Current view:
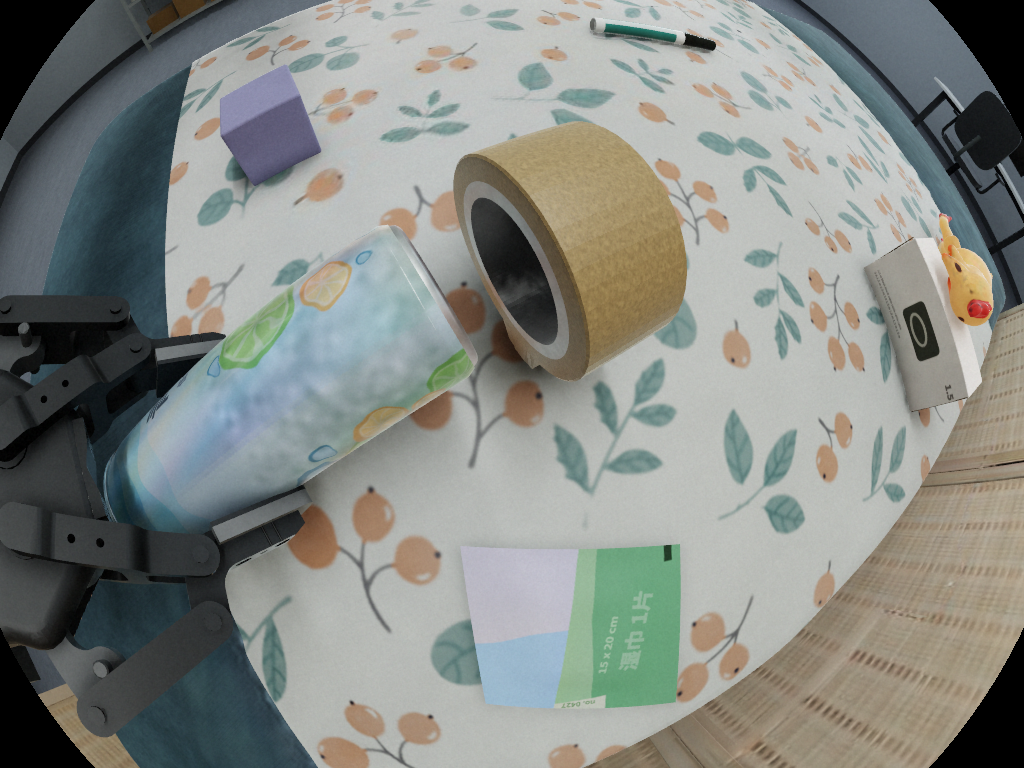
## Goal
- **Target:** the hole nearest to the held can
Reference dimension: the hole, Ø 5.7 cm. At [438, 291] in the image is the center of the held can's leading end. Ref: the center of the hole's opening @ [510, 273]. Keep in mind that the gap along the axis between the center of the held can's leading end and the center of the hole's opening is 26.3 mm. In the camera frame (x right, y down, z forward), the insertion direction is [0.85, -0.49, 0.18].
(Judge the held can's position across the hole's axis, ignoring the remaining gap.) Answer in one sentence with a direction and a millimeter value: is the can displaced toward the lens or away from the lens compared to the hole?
It is displaced 8 mm toward the lens.
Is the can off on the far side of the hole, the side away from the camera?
No
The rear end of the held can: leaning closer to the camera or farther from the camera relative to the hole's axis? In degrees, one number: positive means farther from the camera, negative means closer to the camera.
5
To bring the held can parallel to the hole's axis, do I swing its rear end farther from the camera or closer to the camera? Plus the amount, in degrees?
5 degrees closer
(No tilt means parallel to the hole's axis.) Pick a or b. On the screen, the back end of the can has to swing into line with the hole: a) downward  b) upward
b
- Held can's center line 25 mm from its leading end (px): [371, 334]
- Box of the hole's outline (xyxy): [470, 197, 557, 344]
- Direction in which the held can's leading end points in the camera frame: [0.84, -0.53, 0.08]
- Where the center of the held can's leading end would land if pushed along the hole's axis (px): [509, 256]
